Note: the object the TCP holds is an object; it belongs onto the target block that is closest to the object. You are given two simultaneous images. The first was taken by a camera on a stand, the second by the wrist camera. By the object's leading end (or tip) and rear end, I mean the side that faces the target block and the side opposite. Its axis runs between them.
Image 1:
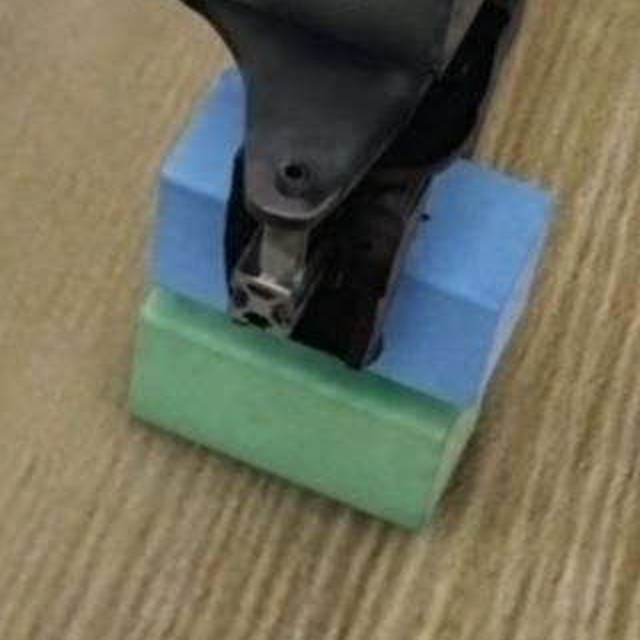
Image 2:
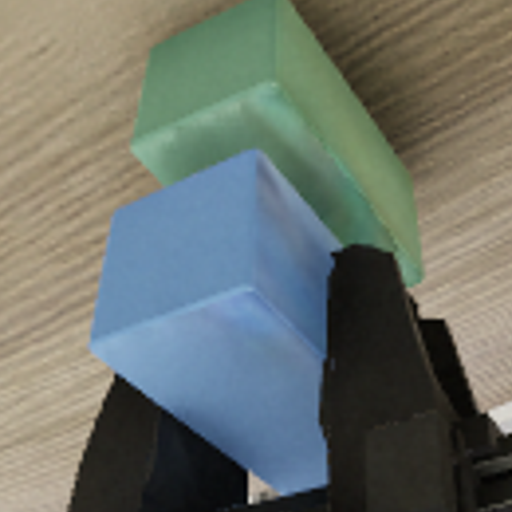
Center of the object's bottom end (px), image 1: (337, 292)
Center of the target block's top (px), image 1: (320, 315)
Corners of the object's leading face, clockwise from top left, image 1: (209, 174), (528, 300), (471, 415), (143, 283)
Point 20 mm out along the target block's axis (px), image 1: (334, 240)
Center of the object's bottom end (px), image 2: (282, 283)
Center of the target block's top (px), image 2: (287, 221)
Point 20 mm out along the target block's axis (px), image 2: (286, 310)
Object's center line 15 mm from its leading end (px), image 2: (280, 353)
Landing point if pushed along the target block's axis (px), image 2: (282, 236)
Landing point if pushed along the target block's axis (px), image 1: (329, 332)
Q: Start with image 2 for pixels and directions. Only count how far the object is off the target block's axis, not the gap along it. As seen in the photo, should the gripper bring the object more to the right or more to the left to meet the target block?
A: It should bring it more to the right.
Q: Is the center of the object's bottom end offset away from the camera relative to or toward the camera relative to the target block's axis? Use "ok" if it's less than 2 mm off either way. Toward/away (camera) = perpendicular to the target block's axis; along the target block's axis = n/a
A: Away
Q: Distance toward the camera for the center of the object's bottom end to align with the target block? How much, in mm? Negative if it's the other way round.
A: 4.0
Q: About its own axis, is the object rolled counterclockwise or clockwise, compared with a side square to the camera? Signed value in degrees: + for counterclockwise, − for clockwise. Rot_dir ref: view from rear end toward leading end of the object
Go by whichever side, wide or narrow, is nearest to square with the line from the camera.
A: 32
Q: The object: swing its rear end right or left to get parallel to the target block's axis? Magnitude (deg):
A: 0 degrees
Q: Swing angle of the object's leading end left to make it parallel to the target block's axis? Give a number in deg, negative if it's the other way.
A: 0
